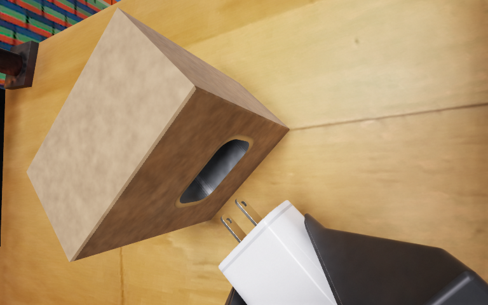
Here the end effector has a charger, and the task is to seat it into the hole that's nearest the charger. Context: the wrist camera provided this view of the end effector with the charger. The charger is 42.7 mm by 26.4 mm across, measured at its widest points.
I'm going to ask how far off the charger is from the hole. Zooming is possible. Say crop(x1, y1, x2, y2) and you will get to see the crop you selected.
crop(120, 25, 400, 305)
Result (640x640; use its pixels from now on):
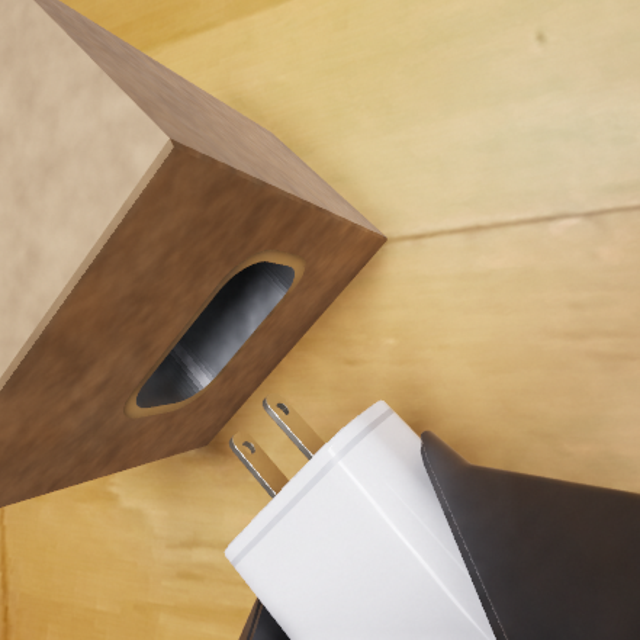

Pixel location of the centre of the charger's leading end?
(251, 416)

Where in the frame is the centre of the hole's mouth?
(218, 337)

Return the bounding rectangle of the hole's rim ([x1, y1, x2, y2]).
[135, 262, 293, 408]

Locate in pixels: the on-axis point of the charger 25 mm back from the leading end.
(333, 511)

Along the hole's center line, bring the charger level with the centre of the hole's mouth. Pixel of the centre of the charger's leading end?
(198, 353)

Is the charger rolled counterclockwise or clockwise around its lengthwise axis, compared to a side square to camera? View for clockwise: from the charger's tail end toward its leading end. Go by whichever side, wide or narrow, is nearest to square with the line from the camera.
Counterclockwise

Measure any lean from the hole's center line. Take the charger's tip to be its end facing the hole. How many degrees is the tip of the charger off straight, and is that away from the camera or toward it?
4°, toward the camera

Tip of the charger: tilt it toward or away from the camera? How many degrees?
Away, 4°

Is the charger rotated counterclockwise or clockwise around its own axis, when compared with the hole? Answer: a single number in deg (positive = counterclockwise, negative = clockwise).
9

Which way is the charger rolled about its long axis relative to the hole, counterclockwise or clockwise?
Counterclockwise

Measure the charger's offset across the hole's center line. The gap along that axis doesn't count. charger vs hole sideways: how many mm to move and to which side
5.3 mm, right

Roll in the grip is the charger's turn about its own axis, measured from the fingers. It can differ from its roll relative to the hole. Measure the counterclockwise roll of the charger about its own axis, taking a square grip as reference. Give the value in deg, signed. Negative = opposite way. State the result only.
16
